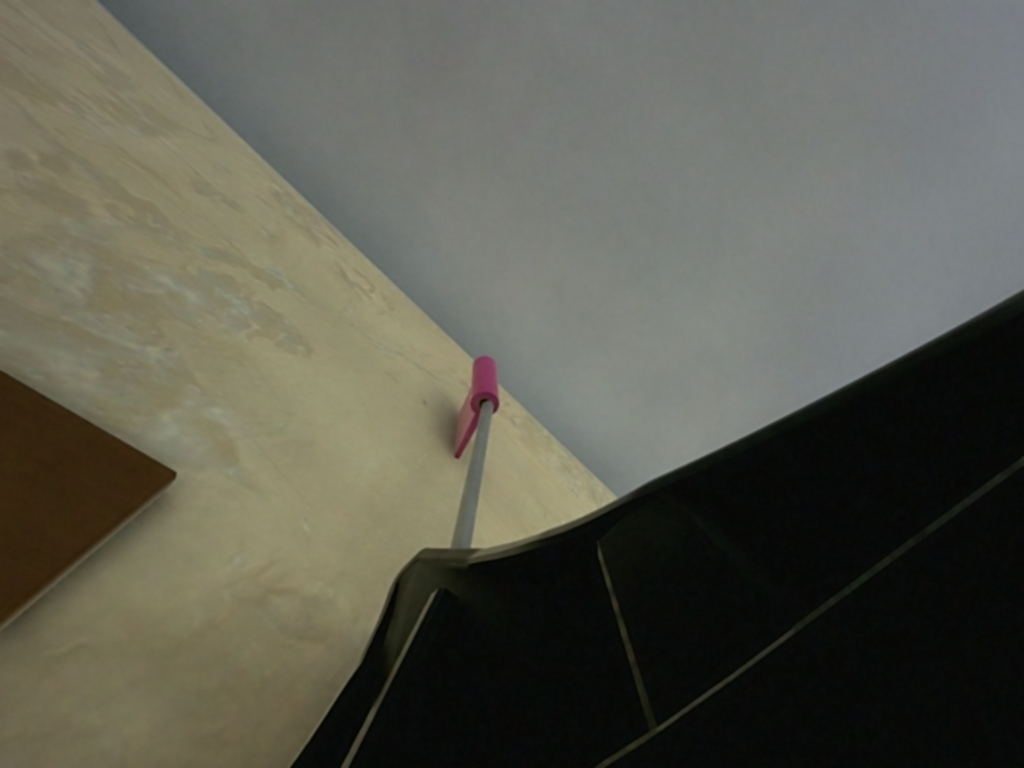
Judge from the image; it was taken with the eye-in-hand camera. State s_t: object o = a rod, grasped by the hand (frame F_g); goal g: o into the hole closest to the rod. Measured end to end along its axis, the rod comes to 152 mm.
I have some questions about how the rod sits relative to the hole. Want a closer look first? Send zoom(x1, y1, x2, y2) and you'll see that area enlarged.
zoom(440, 350, 540, 450)
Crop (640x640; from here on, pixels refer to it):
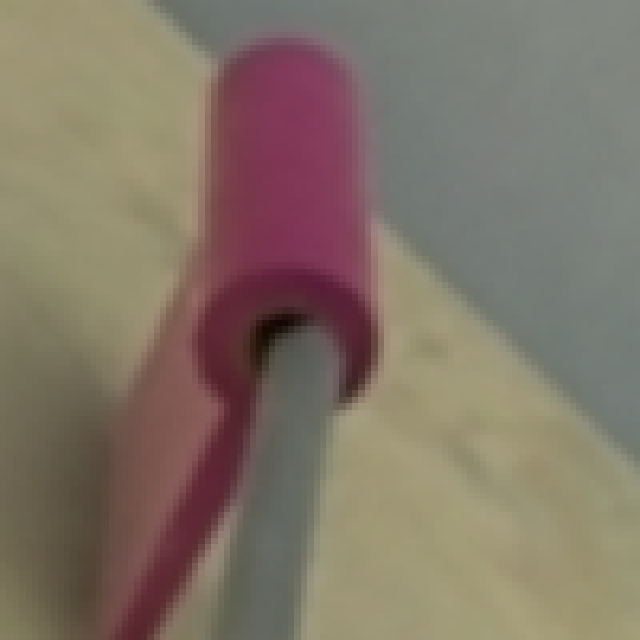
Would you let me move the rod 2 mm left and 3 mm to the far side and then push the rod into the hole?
No. Tilt the rod's back end 5 degrees right and 6 degrees to the far side, pivoting on its leading end. Then make that move, and guide it straight in.
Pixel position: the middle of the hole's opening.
(287, 348)
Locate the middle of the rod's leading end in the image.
(311, 332)
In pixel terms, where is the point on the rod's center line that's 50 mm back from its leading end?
(254, 625)
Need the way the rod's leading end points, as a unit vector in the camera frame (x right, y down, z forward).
[0.02, -0.38, 0.93]
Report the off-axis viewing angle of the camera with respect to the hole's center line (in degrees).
31 degrees
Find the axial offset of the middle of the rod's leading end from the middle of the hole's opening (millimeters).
2 mm
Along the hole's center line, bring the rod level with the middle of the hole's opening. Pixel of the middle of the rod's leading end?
(310, 319)
